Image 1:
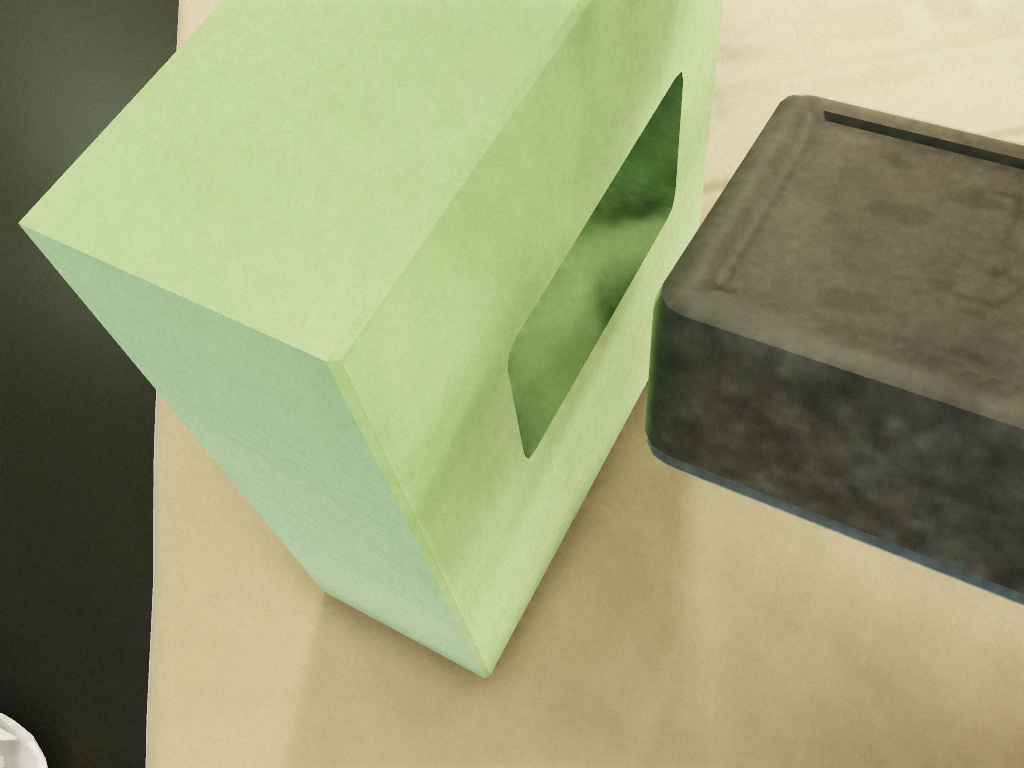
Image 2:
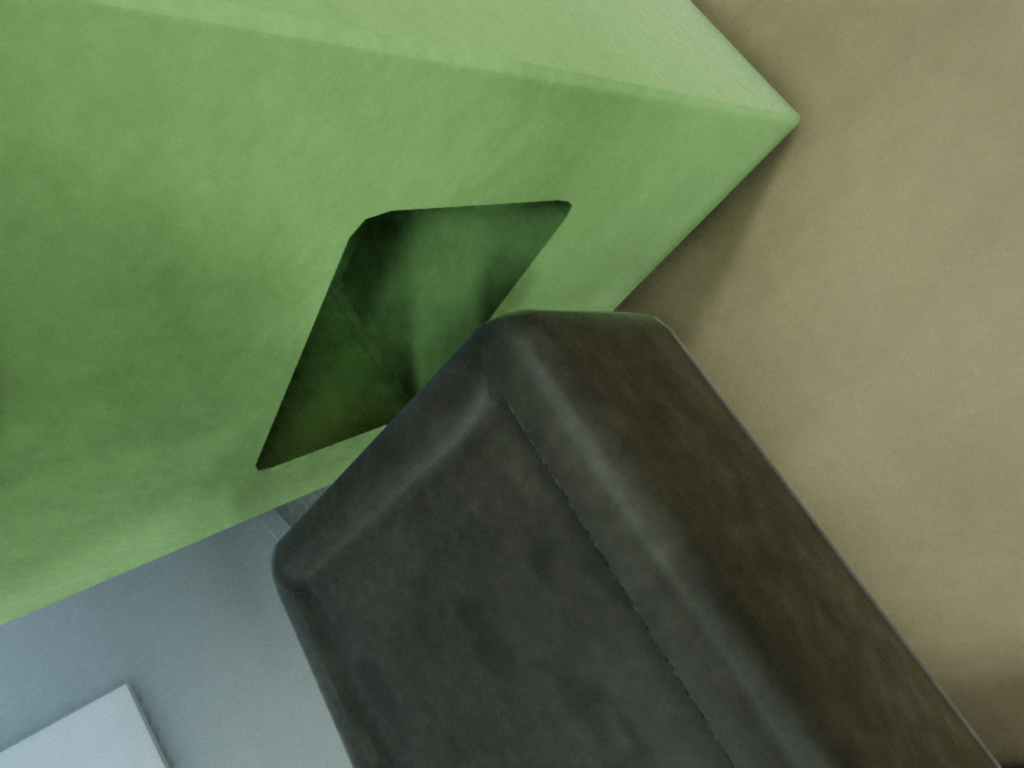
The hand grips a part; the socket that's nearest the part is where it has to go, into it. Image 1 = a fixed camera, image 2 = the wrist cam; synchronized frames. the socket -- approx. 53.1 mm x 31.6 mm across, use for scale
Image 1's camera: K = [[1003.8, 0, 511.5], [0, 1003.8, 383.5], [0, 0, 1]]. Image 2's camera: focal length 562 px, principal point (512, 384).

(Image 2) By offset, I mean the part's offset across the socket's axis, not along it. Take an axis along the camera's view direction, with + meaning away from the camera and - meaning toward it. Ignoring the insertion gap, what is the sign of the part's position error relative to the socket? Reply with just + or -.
-
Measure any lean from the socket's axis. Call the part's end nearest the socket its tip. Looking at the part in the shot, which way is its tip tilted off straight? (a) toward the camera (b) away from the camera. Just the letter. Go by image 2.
b
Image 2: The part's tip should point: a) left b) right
a
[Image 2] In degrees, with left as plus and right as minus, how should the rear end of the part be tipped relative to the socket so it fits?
-2°
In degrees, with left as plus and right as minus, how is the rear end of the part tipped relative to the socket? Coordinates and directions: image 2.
+2°
